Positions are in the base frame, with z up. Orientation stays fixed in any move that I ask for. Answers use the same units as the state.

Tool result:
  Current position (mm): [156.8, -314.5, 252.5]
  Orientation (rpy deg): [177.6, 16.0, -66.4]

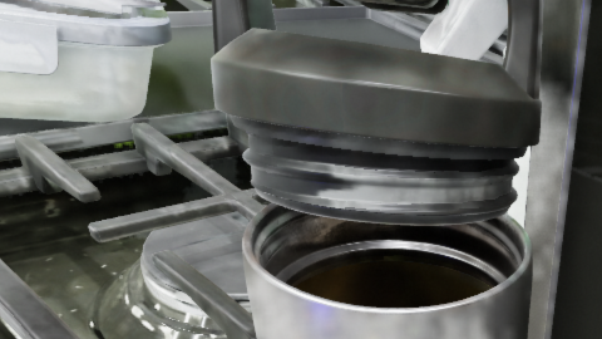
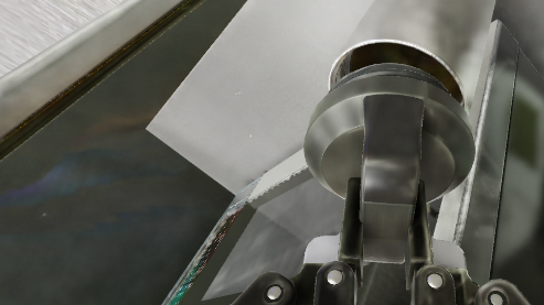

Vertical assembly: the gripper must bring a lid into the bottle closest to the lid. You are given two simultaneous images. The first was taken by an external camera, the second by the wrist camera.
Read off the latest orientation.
[177.6, 16.0, -66.4]
